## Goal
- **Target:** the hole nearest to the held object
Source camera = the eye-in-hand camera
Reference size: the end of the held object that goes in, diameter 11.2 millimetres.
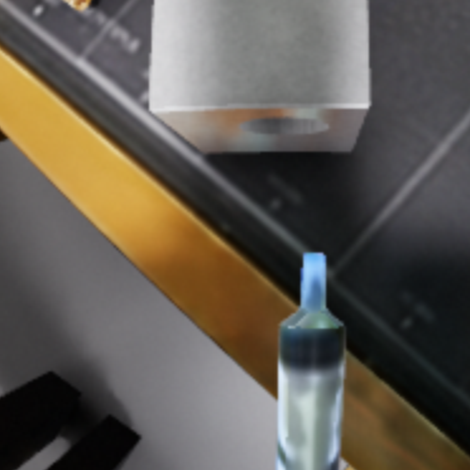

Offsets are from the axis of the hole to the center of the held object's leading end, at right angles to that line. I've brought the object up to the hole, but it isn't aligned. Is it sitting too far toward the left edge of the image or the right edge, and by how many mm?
The right edge, 5.1 mm
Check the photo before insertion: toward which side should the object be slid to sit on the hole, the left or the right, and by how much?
The left, 5.1 mm
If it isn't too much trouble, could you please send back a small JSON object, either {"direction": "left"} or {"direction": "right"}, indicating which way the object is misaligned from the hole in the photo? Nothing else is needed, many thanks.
{"direction": "right"}
